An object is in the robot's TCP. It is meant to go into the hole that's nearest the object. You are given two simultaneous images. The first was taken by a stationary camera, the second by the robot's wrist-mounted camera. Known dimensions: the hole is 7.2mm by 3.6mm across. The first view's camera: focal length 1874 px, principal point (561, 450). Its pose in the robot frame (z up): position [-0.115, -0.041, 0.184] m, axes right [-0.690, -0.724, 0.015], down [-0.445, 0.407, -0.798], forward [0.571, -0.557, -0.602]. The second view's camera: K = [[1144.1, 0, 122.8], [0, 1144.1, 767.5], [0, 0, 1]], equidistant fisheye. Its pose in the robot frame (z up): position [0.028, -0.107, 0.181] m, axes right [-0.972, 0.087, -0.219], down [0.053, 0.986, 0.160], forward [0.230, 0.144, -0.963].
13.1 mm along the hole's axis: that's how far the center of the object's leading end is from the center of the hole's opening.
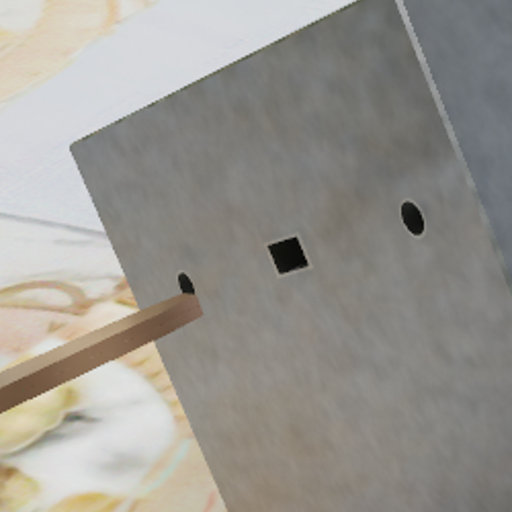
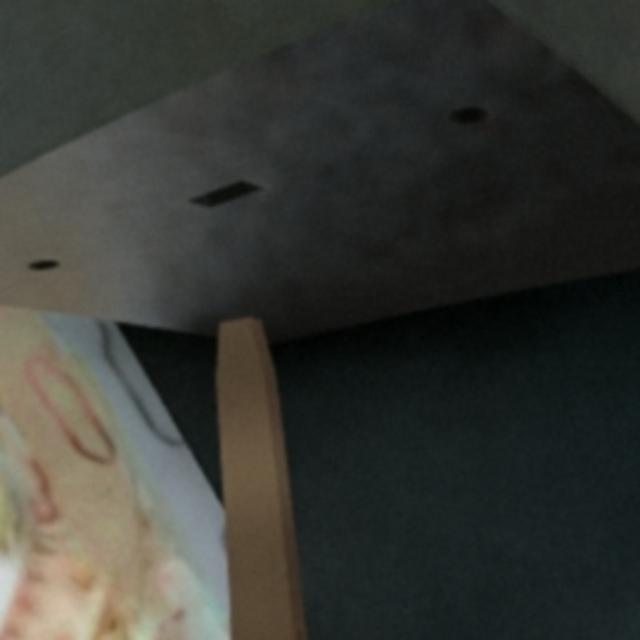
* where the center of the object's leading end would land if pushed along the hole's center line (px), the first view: (288, 262)

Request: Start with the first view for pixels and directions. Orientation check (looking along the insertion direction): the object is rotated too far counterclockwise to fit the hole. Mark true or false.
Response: False

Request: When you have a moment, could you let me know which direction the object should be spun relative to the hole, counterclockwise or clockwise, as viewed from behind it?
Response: Counterclockwise
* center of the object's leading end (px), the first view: (193, 304)
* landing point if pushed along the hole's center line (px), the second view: (226, 197)
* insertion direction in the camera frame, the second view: [-0.09, -0.99, -0.14]
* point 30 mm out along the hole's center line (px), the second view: (255, 492)
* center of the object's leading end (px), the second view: (240, 322)
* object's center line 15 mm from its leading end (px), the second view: (255, 473)
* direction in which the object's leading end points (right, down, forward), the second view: [-0.09, -0.98, -0.17]
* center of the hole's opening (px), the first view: (288, 255)
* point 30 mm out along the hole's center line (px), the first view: (58, 355)

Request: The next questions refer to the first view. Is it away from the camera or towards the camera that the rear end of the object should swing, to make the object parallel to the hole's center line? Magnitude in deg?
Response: 1° towards
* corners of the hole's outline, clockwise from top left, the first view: (267, 245), (296, 236), (309, 266), (279, 274)

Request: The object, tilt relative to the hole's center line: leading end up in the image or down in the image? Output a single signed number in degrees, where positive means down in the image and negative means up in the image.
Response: -1
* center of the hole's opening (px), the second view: (225, 194)

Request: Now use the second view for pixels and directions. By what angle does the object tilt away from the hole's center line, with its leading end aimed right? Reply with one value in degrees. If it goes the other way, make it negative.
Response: 0
